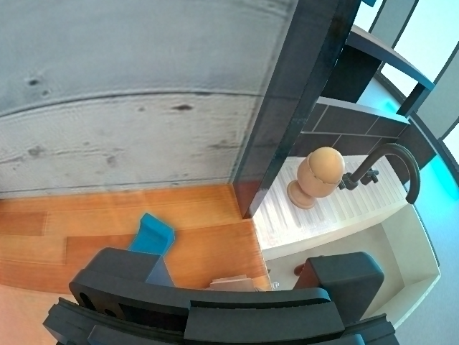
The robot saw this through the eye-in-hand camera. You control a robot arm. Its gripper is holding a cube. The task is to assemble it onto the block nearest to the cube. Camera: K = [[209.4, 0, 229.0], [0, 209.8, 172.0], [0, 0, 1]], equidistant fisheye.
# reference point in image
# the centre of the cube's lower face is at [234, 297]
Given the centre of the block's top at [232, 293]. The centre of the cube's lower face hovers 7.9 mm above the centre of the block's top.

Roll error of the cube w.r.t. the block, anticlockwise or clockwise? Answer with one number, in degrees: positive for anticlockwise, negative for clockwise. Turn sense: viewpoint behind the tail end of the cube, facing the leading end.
-3
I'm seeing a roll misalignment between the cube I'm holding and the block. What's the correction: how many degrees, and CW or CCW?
3° CCW
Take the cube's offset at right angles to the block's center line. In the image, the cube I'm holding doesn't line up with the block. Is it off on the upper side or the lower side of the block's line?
lower
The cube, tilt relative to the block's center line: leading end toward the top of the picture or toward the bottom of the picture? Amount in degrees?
Can't tell exactly from this view: somewhere between 23 deg up and 8 deg down. I'd look again from closer, or from another side.
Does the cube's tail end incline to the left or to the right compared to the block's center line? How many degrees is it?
Hard to tell from this view: somewhere between 35 deg left and 4 deg left. I'd look again from closer, or from another side.
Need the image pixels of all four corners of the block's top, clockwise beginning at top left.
[211, 279], [246, 274], [253, 305], [217, 312]
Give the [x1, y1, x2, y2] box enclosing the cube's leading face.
[213, 277, 254, 315]
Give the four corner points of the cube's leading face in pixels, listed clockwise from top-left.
[213, 281], [250, 277], [254, 311], [217, 315]
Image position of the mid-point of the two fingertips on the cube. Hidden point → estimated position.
[233, 291]
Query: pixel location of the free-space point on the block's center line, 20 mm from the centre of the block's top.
[238, 291]
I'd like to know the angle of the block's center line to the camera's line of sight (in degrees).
13
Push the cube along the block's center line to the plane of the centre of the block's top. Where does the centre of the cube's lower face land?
[232, 297]
